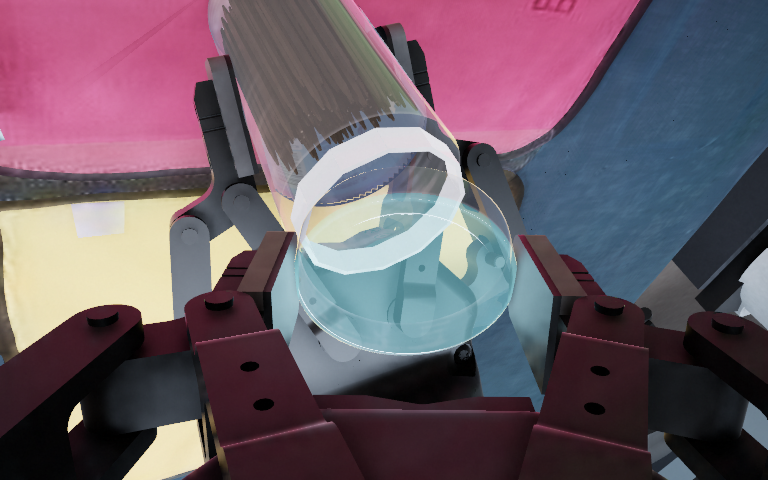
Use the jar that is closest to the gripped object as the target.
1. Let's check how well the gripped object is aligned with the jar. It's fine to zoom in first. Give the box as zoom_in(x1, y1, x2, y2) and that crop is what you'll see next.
zoom_in(170, 0, 550, 380)
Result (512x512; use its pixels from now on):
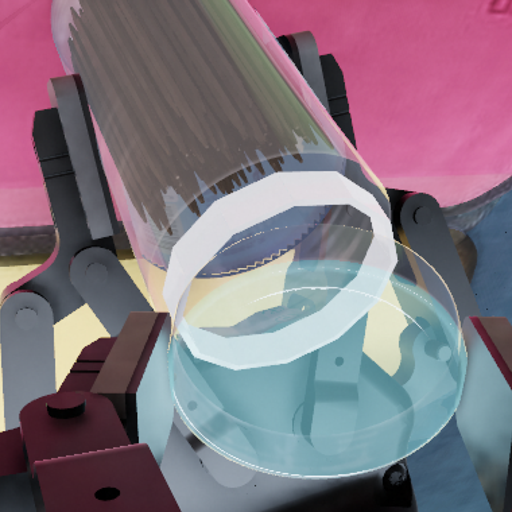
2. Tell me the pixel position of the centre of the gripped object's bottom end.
(315,341)
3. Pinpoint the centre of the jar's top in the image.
(290,291)
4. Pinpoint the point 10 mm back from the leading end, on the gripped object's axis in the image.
(316,377)
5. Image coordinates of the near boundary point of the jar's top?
(250,218)
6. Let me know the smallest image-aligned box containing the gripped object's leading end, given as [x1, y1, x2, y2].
[172, 222, 458, 436]
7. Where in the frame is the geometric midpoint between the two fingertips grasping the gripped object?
(316,370)
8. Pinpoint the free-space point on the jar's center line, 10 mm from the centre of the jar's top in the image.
(309,326)
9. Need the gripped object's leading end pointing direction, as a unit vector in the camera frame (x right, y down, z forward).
[0.01, -0.65, 0.76]
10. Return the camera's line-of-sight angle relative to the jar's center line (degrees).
52
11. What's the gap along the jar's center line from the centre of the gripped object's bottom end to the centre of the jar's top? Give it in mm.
14.0 mm
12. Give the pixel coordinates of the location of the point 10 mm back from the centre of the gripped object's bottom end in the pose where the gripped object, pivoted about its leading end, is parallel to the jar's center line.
(336,380)
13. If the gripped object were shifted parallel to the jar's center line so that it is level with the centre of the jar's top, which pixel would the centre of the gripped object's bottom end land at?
(287,290)
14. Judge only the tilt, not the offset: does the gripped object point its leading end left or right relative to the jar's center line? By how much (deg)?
18 degrees right
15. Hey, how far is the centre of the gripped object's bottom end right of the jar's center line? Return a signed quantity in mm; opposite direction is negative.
-0.3
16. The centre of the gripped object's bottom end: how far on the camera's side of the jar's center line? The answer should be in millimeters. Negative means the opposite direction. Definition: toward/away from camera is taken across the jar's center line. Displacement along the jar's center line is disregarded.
0.6
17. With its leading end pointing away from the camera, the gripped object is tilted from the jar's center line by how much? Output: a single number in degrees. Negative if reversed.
17
